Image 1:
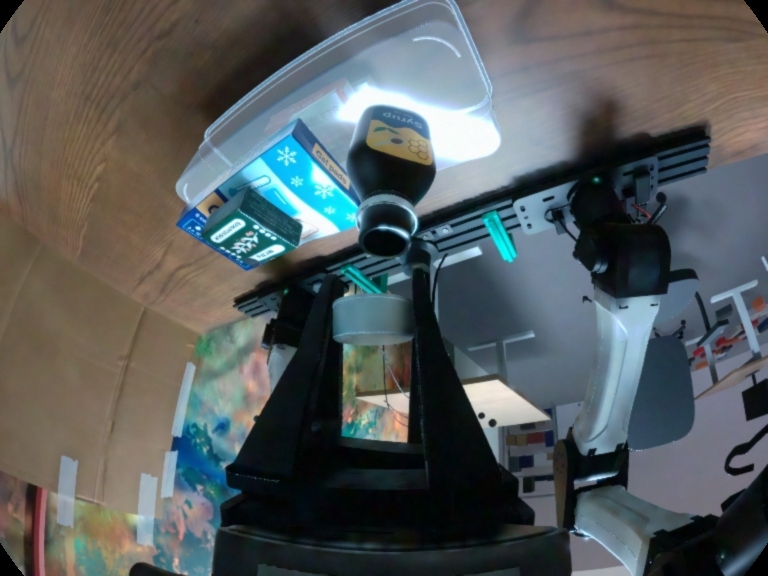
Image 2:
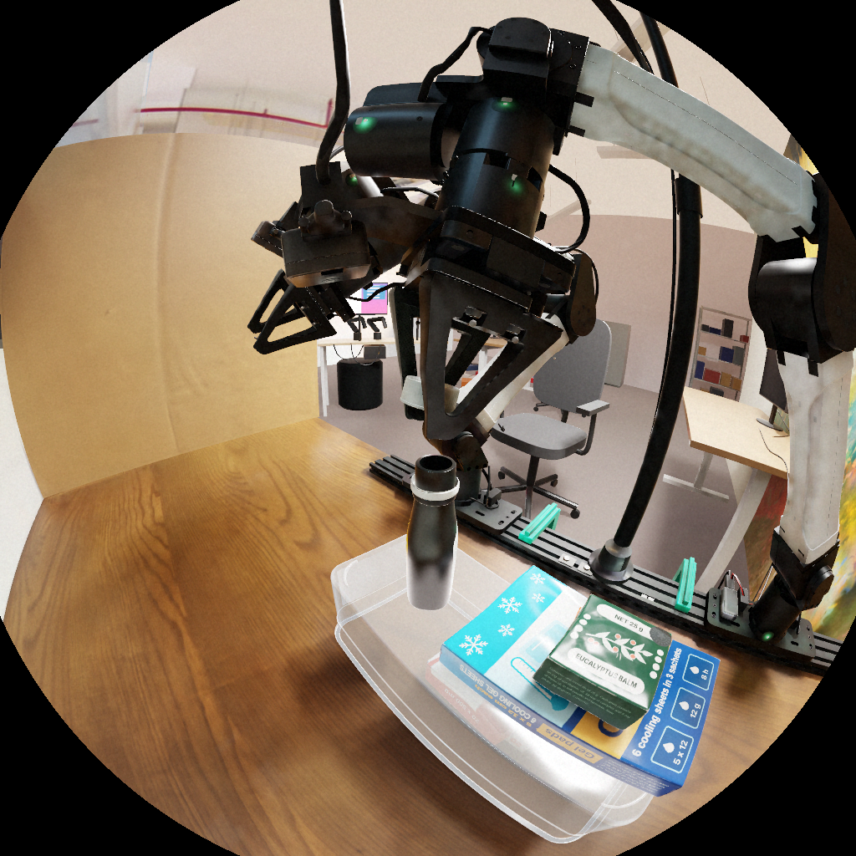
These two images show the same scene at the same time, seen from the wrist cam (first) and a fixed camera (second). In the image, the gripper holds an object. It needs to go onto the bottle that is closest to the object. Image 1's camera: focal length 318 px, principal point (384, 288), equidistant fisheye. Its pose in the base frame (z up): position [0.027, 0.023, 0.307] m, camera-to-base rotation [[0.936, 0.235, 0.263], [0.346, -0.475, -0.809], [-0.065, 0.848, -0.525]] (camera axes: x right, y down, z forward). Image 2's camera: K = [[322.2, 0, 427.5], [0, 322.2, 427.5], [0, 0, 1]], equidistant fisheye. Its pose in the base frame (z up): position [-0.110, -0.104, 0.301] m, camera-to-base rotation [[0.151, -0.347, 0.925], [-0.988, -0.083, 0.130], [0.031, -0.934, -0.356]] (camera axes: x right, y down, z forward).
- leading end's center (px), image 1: (372, 304)
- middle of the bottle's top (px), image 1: (384, 243)
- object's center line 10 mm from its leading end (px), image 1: (373, 330)
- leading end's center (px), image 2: (427, 406)
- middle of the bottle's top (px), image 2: (435, 462)
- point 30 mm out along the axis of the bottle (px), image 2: (437, 415)
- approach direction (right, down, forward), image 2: [-0.03, 0.93, 0.36]
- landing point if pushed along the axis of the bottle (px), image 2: (425, 465)
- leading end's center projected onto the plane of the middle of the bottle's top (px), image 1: (379, 233)
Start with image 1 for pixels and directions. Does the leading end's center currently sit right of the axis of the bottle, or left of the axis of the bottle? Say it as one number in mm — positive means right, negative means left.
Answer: -2.6
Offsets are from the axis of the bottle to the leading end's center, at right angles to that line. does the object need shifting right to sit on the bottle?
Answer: yes
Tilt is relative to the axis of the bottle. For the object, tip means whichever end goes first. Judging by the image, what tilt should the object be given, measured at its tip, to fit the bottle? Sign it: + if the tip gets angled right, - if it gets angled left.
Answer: 6°
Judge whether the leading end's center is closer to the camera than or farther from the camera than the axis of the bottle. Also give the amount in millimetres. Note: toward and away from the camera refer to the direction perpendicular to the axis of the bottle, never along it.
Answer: closer, 6.7 mm
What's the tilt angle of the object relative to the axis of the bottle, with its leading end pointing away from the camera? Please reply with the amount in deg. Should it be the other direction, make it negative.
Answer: -13
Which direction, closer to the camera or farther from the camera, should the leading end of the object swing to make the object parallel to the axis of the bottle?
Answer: farther
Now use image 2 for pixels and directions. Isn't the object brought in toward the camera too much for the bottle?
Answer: Yes
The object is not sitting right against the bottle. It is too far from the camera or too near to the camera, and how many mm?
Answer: Too near to the camera, by 3.7 mm.
